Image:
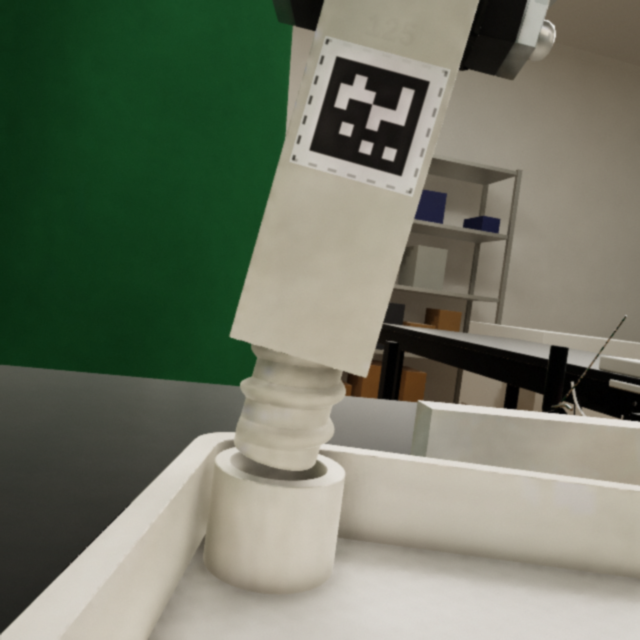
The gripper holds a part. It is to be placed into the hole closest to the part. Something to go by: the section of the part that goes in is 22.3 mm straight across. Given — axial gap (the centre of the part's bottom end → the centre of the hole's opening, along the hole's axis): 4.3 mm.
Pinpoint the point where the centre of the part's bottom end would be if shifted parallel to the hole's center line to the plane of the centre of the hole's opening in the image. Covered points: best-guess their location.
(271, 472)
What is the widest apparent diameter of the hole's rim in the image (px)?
96 px
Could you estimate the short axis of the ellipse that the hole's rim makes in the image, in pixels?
29 px
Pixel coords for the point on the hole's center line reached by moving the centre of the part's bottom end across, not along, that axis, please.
(281, 446)
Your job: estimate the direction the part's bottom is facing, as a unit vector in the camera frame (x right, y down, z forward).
[-0.28, 0.96, 0.06]
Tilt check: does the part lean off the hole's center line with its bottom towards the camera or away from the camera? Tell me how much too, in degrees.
away, 2°
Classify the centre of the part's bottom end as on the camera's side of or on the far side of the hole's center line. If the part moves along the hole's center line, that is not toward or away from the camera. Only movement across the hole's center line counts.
camera's side
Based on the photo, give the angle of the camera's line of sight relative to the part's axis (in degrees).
72°
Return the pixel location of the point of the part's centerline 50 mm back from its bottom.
(333, 251)
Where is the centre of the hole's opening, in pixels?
(279, 463)
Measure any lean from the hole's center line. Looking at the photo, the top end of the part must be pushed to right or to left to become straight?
left
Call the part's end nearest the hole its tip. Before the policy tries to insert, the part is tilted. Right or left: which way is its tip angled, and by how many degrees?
Left, 9 degrees
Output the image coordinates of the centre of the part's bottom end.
(273, 454)
